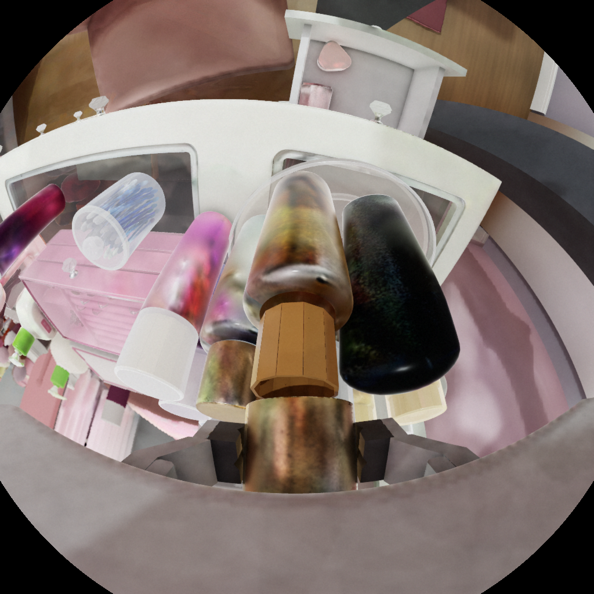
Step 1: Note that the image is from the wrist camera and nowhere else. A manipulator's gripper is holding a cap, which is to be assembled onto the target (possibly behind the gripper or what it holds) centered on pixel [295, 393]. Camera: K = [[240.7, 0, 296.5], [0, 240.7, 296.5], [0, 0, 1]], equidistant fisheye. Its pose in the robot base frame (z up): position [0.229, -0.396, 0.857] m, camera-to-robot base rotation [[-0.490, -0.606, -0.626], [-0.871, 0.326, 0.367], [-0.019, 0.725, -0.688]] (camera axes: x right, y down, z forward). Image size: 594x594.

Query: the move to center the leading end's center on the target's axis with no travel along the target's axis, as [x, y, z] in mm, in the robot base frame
[1.1, 1.7, 0.0]
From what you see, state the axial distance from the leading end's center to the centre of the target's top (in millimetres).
6.6 mm
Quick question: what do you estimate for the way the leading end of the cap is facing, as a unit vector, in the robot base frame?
[0.08, -0.02, -1.00]
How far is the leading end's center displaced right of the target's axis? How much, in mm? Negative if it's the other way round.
2.0
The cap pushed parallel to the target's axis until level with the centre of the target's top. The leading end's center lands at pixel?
(300, 393)
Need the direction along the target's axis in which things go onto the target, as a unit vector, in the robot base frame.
[0.00, 0.00, -1.00]
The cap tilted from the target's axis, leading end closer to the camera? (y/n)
Yes
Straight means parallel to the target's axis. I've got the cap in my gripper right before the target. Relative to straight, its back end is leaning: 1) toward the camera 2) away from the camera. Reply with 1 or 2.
2
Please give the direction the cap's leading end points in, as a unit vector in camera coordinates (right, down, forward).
[0.00, -0.78, 0.62]
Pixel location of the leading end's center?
(300, 409)
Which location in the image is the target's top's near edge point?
(294, 374)
